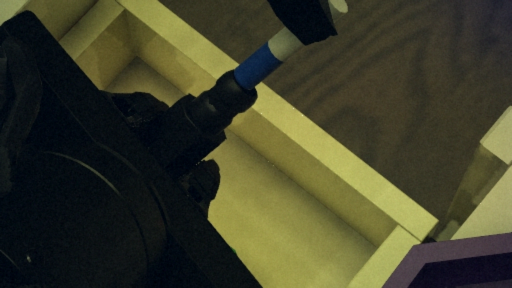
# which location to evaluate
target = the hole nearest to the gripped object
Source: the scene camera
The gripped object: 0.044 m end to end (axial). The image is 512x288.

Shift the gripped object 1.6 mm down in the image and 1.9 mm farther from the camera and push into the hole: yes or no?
No. Tilt the gripped object's back end 10.1° farther from the camera, pivoting on its leading end. Then make that move, and push it straight in.
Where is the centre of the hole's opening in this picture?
(244,84)
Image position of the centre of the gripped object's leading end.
(242,79)
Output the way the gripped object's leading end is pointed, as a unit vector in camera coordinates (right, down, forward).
[-0.67, 0.52, 0.52]
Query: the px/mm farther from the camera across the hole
1.1
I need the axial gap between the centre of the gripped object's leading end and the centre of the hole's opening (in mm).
1.1 mm
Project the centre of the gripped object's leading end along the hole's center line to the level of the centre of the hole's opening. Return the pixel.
(240,81)
